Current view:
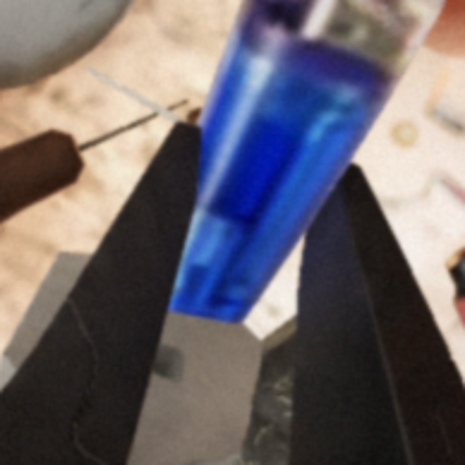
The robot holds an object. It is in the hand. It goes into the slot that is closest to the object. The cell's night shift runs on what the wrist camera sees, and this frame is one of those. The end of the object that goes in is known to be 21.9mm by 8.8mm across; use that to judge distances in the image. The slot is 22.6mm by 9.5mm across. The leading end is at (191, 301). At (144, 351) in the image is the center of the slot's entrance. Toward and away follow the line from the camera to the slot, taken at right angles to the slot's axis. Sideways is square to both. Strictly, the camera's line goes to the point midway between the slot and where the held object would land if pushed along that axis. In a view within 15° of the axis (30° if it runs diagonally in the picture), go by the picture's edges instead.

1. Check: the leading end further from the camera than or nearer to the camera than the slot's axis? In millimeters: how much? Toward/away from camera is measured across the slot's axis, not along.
5 mm nearer
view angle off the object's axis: 34 deg
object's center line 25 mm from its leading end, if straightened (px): (243, 226)
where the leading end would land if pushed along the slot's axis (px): (143, 370)
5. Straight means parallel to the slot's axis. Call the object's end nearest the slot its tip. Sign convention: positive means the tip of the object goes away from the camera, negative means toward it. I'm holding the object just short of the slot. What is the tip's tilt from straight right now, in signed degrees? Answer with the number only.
5
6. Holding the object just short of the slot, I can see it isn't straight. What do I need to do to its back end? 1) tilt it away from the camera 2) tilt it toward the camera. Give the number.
1
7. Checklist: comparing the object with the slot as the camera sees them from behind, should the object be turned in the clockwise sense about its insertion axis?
Yes
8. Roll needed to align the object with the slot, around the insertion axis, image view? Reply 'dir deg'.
cw 11
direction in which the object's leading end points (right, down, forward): [-0.29, 0.74, 0.61]
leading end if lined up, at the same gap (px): (192, 280)
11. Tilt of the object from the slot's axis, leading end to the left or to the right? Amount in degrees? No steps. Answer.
4 deg right
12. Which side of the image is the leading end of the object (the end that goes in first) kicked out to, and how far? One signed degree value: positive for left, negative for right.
-4°
